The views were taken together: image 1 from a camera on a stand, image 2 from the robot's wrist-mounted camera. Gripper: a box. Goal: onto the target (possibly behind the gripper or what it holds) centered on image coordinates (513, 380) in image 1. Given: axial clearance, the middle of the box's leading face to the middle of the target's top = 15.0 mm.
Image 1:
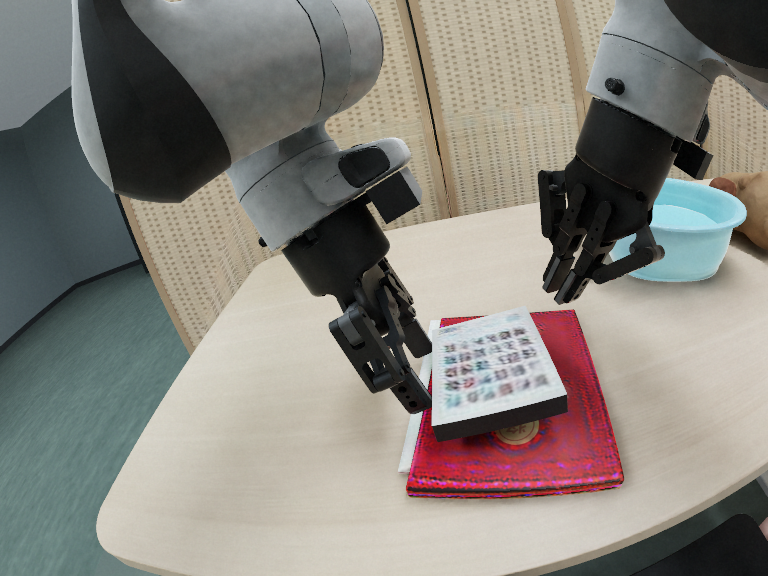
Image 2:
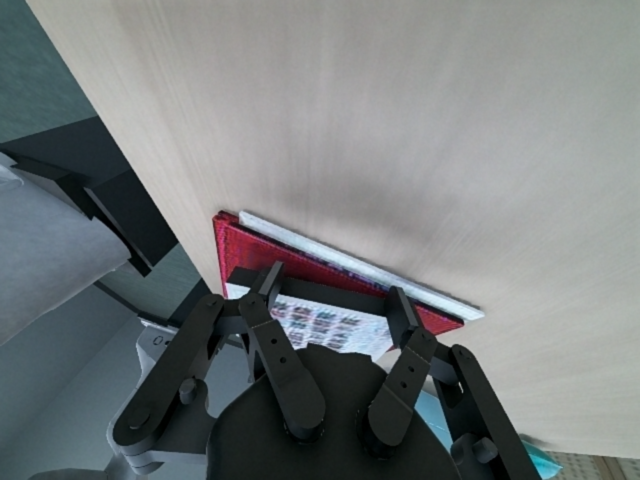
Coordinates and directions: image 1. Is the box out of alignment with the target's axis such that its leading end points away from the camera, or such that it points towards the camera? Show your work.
If it were straight, the box would be seen about 48° from end-on
It's seen about 55° from end-on
Its tail end leans 55 - 48 = 7° away from the camera, so its leading end points towards the camera
Answer: Towards
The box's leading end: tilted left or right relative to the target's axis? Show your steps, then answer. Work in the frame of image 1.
Leading end at (492, 371)
10 mm back along its center line: (490, 362)
If it were straight, that would be at (491, 362)
The difference has a component of 1.5 px left
At about 1.17 px/mm, that's 1.5 / 1.17 = 1.3 mm
Its tail end leans asin(1.3 / 10) = 7° that way, so its leading end points right
Answer: Right
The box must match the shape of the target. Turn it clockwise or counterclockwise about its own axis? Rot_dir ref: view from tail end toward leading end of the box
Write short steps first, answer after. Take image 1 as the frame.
Across its leading end, its midline runs from (437, 384) to (546, 357)
Matched to the target, that would run from (437, 379) to (548, 361)
So it's rolled about 9° counterclockwise
Answer: Clockwise
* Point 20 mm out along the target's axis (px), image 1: (512, 363)
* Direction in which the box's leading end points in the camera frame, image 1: [0.31, 0.90, 0.31]
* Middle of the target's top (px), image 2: (315, 308)
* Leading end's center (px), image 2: (313, 314)
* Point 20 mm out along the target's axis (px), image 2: (309, 325)
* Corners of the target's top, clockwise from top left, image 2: (210, 217), (466, 326), (373, 358), (222, 296)
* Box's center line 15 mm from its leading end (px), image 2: (311, 329)
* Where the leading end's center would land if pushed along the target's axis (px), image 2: (318, 300)
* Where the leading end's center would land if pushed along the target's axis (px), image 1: (493, 384)
